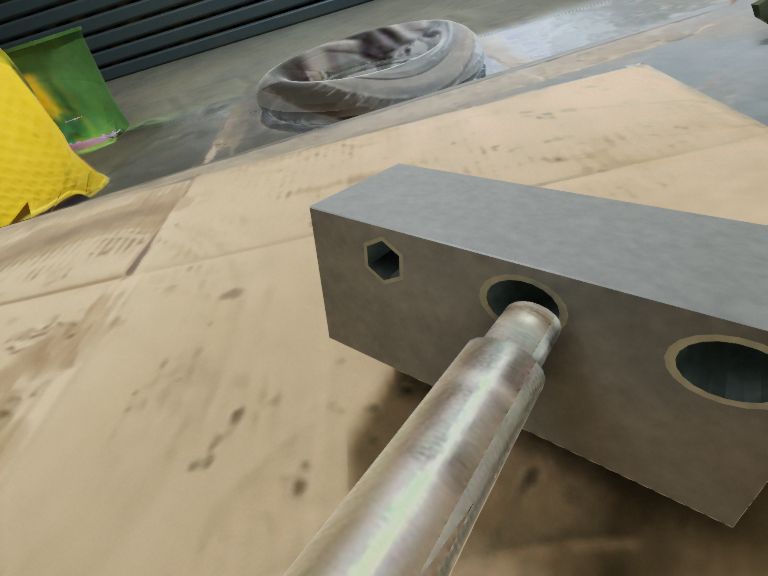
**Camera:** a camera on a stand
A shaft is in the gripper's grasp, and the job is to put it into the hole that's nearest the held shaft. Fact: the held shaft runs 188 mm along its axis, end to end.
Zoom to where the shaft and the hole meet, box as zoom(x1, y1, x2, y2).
zoom(360, 220, 650, 510)
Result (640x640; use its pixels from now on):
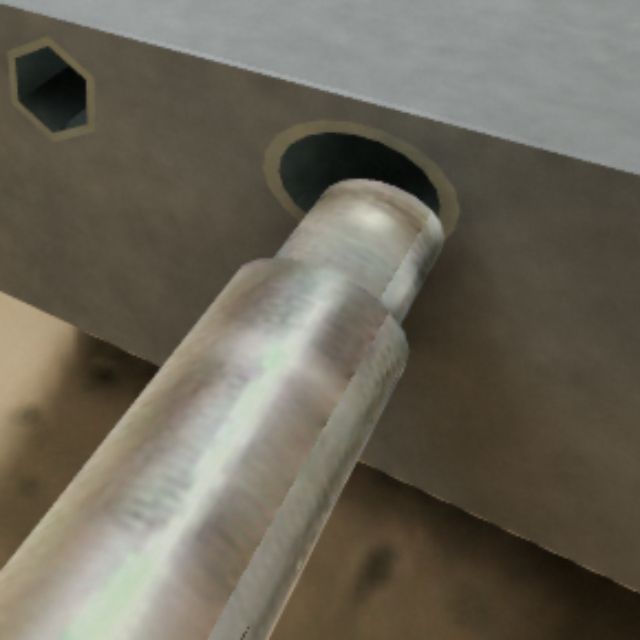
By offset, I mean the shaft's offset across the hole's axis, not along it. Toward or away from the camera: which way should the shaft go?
Away from the camera
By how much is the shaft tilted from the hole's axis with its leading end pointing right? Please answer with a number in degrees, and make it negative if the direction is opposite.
-1
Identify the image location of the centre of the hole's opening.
x=355, y=188
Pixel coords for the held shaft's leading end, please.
x=381, y=219
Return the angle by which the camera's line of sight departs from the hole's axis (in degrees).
38°
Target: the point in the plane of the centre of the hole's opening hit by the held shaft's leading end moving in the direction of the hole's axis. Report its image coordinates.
x=398, y=194
